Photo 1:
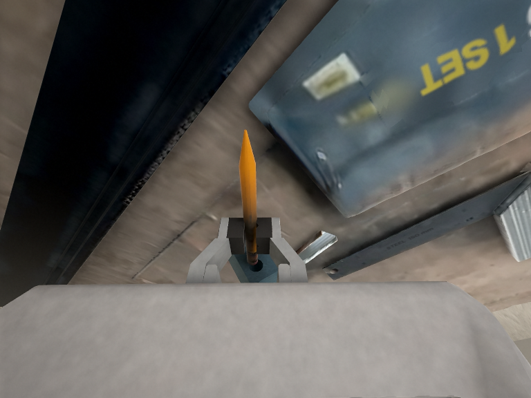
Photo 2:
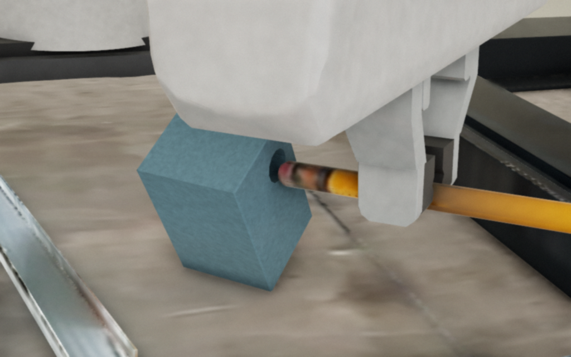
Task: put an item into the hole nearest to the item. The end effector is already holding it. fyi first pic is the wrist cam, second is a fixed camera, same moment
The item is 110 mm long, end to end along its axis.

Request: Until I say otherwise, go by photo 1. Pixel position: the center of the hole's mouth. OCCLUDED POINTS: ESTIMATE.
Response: (255, 265)
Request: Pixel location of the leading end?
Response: (252, 261)
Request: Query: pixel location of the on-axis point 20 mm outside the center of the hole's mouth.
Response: (255, 249)
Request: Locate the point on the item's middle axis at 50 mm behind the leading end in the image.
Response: (250, 220)
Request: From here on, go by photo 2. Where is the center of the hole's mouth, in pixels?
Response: (277, 165)
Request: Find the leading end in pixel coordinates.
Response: (282, 172)
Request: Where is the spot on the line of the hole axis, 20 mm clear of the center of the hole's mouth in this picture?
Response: (334, 178)
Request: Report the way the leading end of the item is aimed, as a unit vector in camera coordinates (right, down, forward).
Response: [-0.88, -0.14, 0.45]
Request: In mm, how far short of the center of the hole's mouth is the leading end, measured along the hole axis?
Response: 1 mm
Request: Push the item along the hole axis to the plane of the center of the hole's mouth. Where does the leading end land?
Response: (280, 172)
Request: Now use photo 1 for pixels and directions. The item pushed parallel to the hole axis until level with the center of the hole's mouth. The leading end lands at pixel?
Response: (252, 261)
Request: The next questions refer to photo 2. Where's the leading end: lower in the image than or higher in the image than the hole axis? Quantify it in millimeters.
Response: lower, 2 mm
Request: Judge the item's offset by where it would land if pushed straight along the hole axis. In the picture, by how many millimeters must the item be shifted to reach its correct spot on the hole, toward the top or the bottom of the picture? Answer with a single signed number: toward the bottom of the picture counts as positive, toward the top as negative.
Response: -2 mm
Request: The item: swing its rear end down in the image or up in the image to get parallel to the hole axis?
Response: down
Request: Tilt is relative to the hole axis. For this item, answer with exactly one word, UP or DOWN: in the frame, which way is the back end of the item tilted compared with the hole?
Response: UP
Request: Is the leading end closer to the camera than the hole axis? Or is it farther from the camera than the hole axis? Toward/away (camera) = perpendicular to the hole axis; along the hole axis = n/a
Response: farther
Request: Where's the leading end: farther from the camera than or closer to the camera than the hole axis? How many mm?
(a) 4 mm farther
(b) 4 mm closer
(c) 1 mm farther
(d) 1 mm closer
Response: a
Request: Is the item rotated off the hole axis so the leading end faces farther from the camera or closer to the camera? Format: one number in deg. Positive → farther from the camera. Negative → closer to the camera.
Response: +2
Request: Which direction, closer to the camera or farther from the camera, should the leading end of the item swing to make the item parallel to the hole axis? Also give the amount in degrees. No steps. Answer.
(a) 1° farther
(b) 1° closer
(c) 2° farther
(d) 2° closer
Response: d
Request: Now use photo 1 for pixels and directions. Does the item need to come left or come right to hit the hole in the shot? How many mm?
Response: Right, 2 mm
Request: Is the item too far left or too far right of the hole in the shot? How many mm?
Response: Left, 2 mm
